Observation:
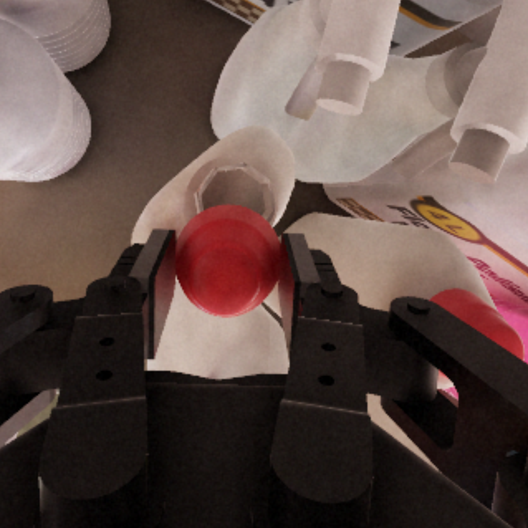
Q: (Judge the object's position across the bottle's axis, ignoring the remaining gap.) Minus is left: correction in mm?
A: 4.7 mm
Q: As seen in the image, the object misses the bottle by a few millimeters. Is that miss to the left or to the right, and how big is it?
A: To the left, 4.7 mm
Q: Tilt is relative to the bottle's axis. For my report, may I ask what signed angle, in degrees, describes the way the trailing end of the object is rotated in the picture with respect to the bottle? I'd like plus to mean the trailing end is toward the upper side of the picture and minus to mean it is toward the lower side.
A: -3°
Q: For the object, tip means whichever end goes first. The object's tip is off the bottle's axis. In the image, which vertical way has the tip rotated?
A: Up
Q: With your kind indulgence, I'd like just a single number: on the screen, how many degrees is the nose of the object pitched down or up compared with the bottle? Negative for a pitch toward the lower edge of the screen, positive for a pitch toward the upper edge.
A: +3°
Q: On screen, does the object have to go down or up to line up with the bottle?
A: Up
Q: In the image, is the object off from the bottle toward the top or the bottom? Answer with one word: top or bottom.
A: bottom
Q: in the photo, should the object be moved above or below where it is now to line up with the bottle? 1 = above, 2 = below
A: 1
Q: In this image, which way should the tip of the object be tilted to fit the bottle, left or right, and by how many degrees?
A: Left, 10 degrees
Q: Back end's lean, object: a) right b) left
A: b
